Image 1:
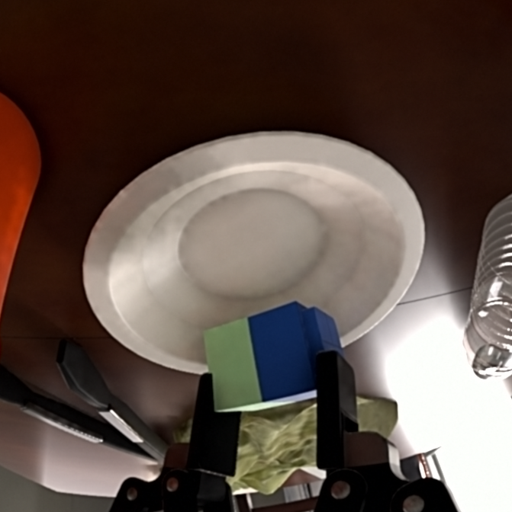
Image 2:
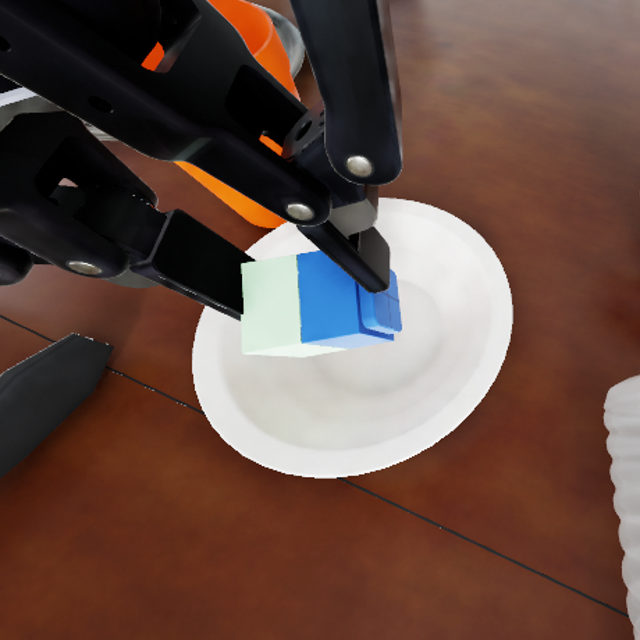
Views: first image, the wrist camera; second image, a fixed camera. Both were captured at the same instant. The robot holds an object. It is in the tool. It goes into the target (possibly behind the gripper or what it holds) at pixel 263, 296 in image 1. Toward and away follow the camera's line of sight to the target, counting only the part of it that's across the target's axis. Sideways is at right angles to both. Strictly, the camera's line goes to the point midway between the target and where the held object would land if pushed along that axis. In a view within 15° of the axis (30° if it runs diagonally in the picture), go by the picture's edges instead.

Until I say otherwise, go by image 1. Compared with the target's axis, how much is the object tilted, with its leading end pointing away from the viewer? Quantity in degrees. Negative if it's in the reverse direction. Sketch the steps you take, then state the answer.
If it were straight, the object would be seen about 57° from end-on
It's seen about 74° from end-on
Its rear end leans 74 - 57 = 17° away from the viewer, so its leading end points toward the viewer
=> -17
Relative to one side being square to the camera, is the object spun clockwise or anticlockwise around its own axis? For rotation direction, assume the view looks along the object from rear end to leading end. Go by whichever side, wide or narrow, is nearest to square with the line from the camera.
anticlockwise
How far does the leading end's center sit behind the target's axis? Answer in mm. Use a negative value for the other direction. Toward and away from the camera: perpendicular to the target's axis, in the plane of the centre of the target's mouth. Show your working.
Image 1: leading end at (266, 324), target at (263, 296)
Image 2: leading end at (346, 313), target at (362, 308)
Let g be the gap along the axis, d the offset away from image 1's camera, and s the offset to the right in image 1
s ≈ -1.0 mm
In image 1 it looks 11.3 mm out along the axis: 0.79 g + 0.61 d = 11.3
In image 2 it looks 2.2 mm out along the axis: 0.54 g - 0.49 d - 0.68 s = 2.2
Solving: g = 9.0 mm, d = 6.8 mm
=> 6.8
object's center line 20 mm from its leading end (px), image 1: (275, 373)
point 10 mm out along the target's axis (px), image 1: (267, 316)
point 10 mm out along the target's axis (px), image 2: (355, 298)
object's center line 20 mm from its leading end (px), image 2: (318, 303)
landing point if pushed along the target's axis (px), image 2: (354, 321)
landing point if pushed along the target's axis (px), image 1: (262, 307)
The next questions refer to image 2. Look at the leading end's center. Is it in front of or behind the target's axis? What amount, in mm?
in front, 3.0 mm
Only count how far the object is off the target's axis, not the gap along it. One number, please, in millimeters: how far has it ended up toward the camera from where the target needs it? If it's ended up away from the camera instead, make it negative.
+3.0 mm
